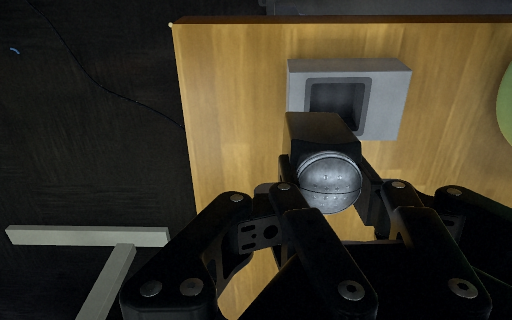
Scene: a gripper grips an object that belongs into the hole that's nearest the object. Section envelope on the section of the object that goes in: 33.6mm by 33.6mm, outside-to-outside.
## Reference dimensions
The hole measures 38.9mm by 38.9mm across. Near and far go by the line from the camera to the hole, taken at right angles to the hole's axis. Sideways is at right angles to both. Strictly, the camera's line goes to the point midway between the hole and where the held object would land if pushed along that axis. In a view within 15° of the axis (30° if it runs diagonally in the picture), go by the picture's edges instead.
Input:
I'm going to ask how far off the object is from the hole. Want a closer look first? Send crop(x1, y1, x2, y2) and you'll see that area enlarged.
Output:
crop(160, 30, 410, 280)
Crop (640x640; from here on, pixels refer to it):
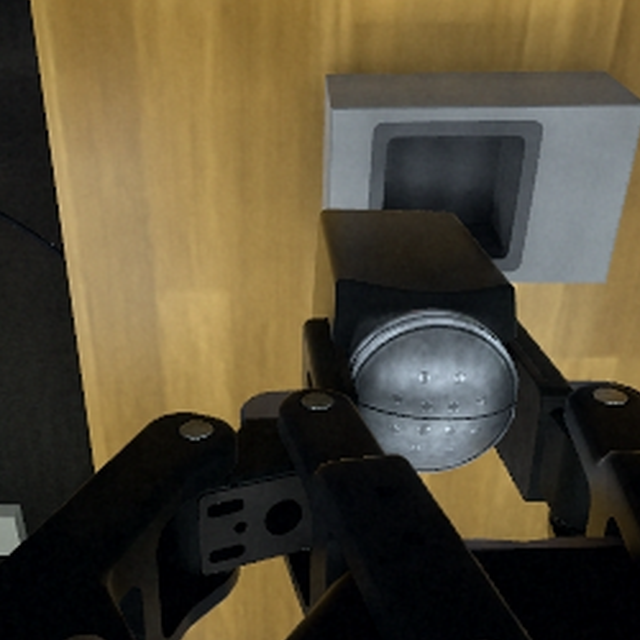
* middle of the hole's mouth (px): (449, 200)
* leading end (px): (381, 274)
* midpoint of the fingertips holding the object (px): (403, 356)
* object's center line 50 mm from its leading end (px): (416, 363)
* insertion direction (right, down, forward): [0.04, -0.52, 0.85]
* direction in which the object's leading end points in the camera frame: [0.01, -0.41, 0.91]
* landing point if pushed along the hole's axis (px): (366, 202)
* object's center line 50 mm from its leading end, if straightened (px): (405, 392)
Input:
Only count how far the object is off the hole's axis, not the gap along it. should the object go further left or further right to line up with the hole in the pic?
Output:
further right
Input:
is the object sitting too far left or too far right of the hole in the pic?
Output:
too far left
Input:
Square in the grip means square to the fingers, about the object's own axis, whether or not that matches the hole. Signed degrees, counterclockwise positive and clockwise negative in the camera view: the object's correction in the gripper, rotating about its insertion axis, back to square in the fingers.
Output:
2.5°
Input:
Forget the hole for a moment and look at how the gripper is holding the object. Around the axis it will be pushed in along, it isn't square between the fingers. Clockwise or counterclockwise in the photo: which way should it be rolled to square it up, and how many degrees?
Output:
counterclockwise, 2.5 degrees
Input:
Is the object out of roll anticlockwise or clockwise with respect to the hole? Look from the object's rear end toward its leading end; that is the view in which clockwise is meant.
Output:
clockwise
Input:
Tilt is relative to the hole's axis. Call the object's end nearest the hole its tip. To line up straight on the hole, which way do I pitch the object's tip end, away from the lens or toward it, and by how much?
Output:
Toward the lens, 6.4°
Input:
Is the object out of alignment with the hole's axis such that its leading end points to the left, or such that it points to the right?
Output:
left
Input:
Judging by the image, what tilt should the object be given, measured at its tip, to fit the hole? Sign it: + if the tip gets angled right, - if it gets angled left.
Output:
4.3°
